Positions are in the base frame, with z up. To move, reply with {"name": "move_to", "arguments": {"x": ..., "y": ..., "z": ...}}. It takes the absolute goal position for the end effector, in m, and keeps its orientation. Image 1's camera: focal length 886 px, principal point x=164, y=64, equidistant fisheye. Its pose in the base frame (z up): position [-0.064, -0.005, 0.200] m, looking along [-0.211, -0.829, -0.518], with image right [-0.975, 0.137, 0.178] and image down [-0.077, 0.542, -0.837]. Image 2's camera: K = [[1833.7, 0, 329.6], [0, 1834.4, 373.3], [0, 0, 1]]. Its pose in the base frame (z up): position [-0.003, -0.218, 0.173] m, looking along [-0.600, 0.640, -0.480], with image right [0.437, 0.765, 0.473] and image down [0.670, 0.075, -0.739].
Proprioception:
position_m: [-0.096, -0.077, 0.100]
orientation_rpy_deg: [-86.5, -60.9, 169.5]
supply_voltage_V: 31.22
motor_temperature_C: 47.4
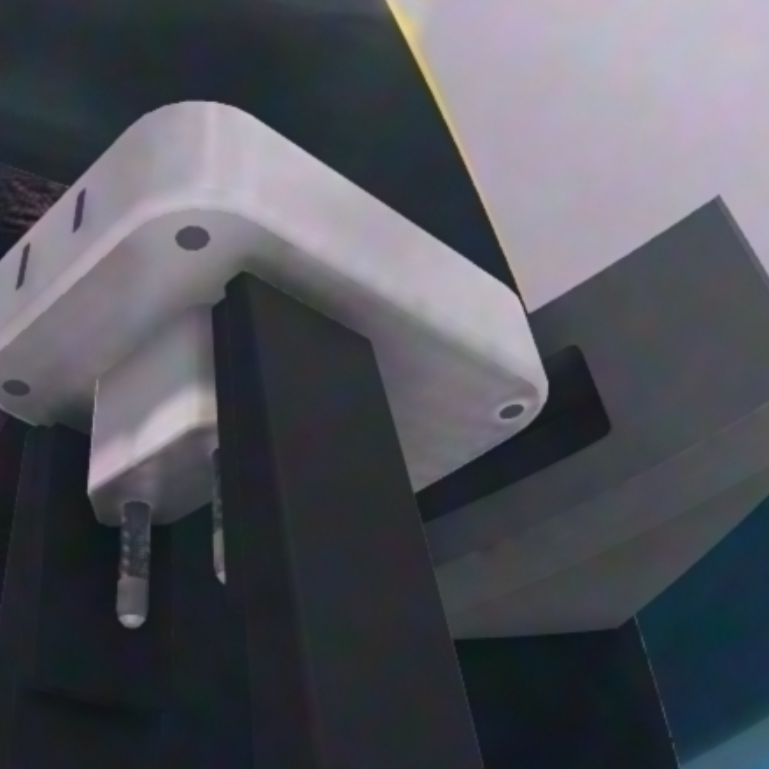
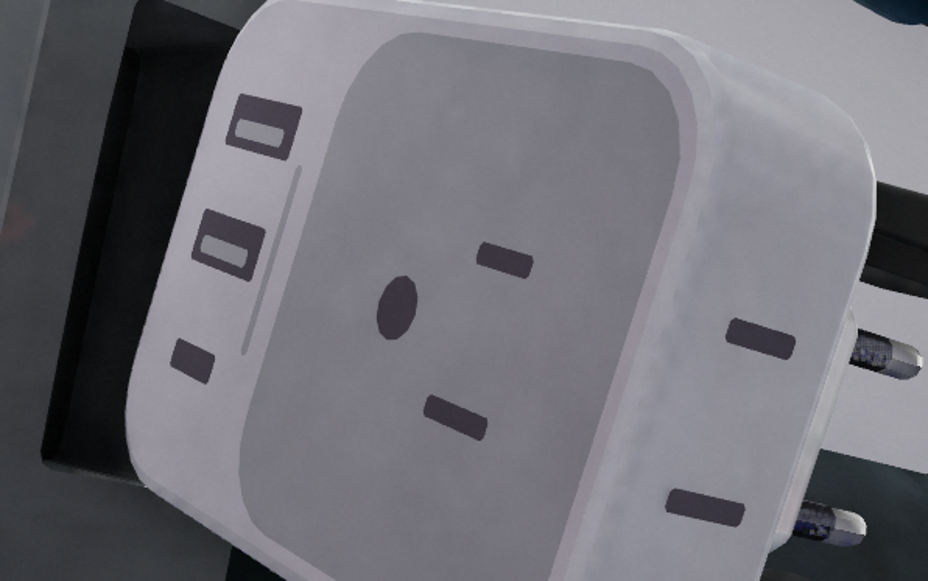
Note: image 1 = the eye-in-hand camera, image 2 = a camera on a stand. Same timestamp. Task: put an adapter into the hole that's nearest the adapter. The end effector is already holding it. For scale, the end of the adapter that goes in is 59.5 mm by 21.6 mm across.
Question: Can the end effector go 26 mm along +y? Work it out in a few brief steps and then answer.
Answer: Now at [-0.096, -0.077, 0.100]
Move by [0.000, 0.026, 0.000]
x: -0.096 + 0.000 = -0.096
y: -0.077 + 0.026 = -0.051
z: 0.100 + 0.000 = 0.100
So: {"name": "move_to", "arguments": {"x": -0.096, "y": -0.051, "z": 0.100}}
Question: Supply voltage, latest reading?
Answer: 31.22 V
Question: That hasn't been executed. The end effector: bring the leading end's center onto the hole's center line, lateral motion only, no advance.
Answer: {"name": "move_to", "arguments": {"x": -0.095, "y": -0.078, "z": 0.099}}
